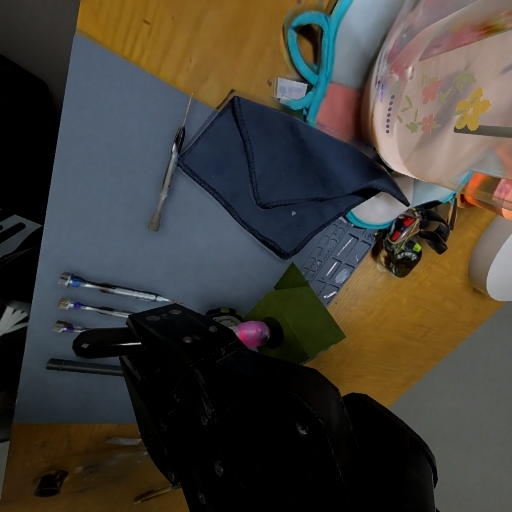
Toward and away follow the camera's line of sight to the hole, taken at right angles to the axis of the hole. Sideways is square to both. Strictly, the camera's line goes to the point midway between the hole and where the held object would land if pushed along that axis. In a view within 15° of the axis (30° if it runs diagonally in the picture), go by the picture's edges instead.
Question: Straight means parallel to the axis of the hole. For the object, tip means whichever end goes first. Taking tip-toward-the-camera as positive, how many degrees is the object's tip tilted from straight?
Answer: 5.2 degrees

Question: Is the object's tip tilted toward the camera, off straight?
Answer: Yes.

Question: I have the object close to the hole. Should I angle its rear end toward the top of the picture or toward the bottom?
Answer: Bottom

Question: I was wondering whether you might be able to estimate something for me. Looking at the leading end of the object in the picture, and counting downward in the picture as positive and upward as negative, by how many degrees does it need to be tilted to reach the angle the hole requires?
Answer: -10.4°
